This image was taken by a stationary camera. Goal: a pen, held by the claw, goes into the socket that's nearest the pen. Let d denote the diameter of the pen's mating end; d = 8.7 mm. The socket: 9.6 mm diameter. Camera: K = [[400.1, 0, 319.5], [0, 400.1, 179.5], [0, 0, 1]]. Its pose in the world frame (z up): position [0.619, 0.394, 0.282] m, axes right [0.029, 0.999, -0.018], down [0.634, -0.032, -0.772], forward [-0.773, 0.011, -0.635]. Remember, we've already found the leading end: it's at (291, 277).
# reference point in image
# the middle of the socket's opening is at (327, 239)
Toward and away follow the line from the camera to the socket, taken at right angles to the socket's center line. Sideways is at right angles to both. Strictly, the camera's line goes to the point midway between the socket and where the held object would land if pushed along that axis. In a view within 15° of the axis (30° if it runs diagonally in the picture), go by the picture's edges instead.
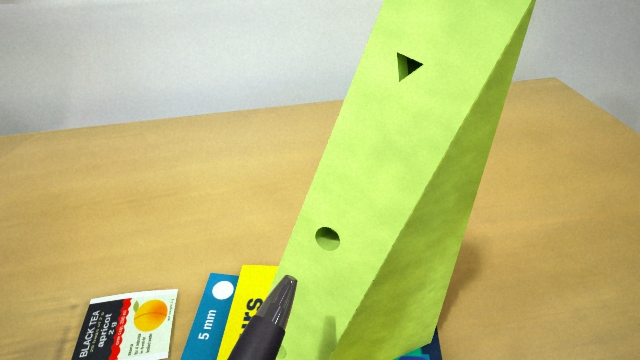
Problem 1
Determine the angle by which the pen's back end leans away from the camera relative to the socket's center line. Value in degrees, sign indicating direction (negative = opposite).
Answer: 27
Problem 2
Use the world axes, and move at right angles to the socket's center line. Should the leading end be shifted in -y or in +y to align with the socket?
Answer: -y
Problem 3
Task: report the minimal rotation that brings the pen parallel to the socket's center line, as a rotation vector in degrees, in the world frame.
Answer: [-13, -26, 0]
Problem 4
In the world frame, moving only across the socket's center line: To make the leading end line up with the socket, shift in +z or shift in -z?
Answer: -z
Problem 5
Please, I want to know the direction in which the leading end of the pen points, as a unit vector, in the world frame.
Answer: [-0.88, 0.42, 0.22]
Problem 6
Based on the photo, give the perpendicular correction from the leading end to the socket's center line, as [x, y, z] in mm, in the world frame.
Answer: [0.7, -2.3, -5.5]
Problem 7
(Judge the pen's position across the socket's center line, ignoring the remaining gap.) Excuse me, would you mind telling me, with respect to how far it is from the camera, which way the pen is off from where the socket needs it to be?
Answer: Too near the camera
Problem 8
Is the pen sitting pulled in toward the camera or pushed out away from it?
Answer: Pulled in toward the camera, 6 mm.
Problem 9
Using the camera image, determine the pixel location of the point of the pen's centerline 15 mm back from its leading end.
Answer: (266, 327)
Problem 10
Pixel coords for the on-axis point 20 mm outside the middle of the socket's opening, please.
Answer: (303, 268)
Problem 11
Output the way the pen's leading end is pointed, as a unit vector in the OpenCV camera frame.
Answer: [0.39, -0.74, 0.54]
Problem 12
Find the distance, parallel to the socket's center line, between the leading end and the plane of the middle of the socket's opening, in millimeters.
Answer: 32 mm
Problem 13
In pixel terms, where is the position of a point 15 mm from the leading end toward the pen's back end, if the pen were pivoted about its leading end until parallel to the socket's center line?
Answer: (264, 310)
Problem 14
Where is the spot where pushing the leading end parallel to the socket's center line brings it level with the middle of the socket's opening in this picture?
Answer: (333, 226)
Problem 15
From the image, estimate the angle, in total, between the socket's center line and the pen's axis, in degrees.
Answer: 29°
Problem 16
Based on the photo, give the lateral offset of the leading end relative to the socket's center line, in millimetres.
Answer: 6 mm
